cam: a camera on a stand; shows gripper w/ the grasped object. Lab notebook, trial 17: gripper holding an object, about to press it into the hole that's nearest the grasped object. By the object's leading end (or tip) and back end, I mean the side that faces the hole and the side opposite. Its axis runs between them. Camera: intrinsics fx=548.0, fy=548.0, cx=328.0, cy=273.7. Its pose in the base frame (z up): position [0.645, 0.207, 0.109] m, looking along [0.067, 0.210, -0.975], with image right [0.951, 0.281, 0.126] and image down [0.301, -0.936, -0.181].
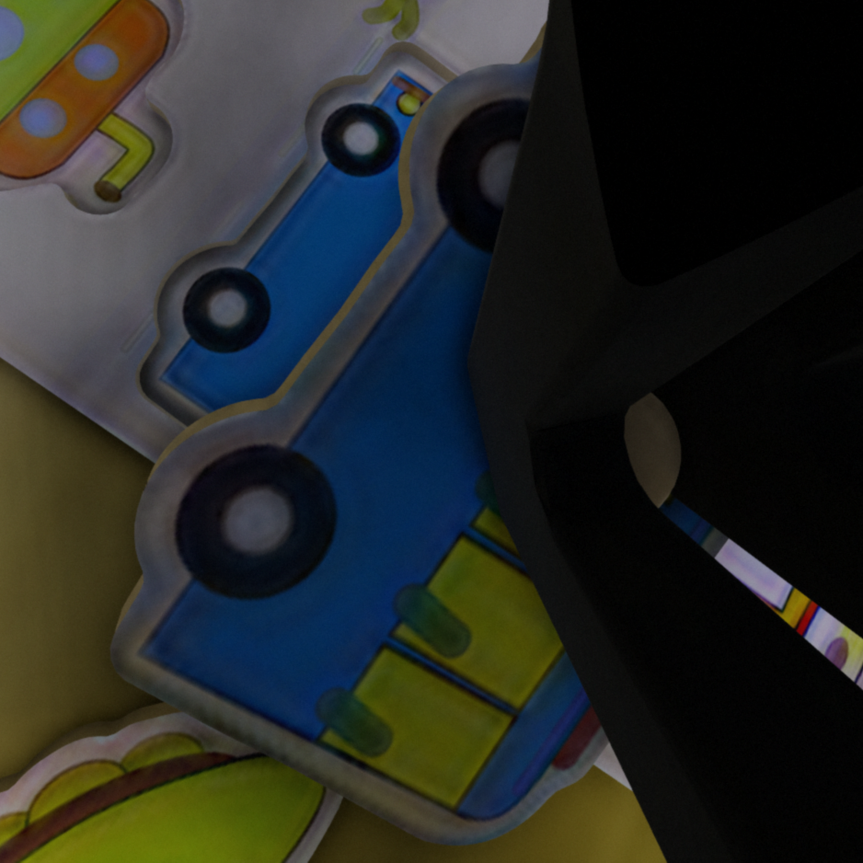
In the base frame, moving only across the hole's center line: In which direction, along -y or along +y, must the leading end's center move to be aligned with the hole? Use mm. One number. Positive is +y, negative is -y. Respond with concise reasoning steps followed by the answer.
Move down in the image ≈ -21.9 mm, along [0.58, -0.81, 0.00]
Move farther from the camera ≈ 2.3 mm, along [0.81, 0.58, 0.00]
y: -21.9 × -0.81 + 2.3 × 0.58 = 19.1 mm
Answer: +19.1
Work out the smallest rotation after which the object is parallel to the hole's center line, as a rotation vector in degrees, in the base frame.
[-14, -6, 0]
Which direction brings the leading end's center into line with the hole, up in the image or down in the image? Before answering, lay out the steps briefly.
Leading end at (532, 401), hole at (396, 255)
Gap along the axis ≈ 32.3 mm
Pushed straight in, it lands at (430, 391)
Its miss has a component of 139.9 px down in the image
Scale that way ≈ 6.4 px/mm
Offset = 139.9 / 6.4 = 21.9 mm
Answer: Up
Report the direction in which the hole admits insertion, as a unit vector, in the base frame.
[0.00, 0.00, -1.00]
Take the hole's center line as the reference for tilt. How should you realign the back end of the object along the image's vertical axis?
Tilt it up
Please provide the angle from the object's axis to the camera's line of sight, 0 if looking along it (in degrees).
34 deg
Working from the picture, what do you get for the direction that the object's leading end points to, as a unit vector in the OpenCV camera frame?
[-0.16, -0.08, 0.98]
